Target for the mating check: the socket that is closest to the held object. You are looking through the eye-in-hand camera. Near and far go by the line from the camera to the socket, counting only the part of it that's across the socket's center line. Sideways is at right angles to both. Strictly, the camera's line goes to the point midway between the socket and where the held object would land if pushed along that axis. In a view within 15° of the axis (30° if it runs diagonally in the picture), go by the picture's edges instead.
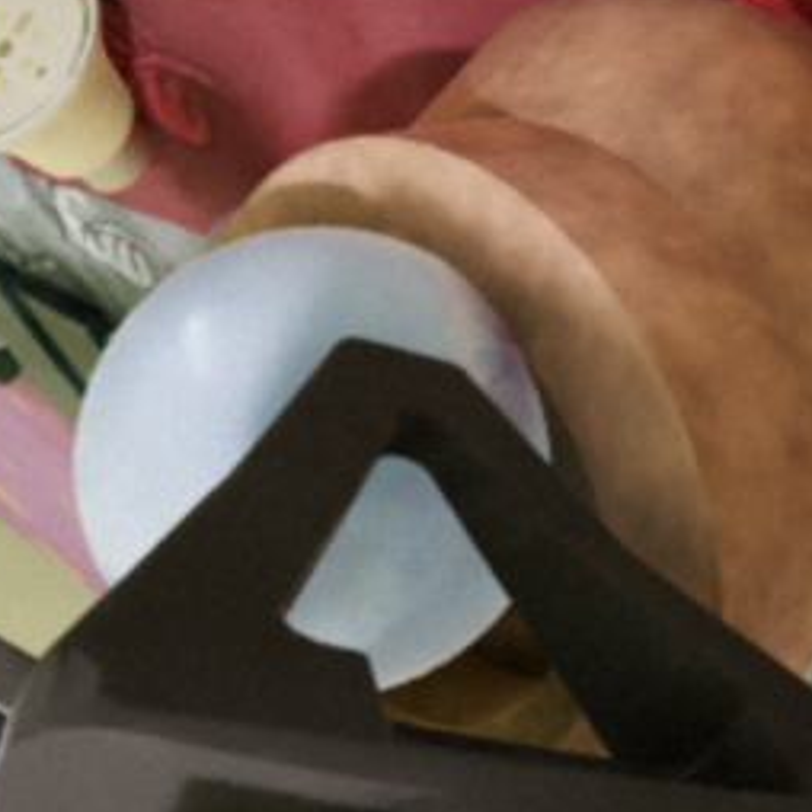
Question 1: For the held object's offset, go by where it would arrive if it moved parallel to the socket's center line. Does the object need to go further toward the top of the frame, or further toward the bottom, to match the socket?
Further toward the bottom

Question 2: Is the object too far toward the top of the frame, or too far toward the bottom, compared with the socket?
Too far toward the top

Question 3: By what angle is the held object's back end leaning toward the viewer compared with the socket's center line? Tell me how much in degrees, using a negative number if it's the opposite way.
6

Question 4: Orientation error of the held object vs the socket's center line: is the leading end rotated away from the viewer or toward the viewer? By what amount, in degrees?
6 degrees away

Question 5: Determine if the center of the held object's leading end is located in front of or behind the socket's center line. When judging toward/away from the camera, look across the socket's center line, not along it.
in front
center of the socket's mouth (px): (400, 527)
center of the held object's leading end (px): (382, 441)
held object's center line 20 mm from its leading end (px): (268, 477)
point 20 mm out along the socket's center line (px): (284, 570)
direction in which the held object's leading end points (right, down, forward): [0.73, -0.08, 0.68]
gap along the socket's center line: 4.6 mm
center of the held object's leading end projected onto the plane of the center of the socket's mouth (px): (408, 433)
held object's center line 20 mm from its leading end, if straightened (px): (259, 480)
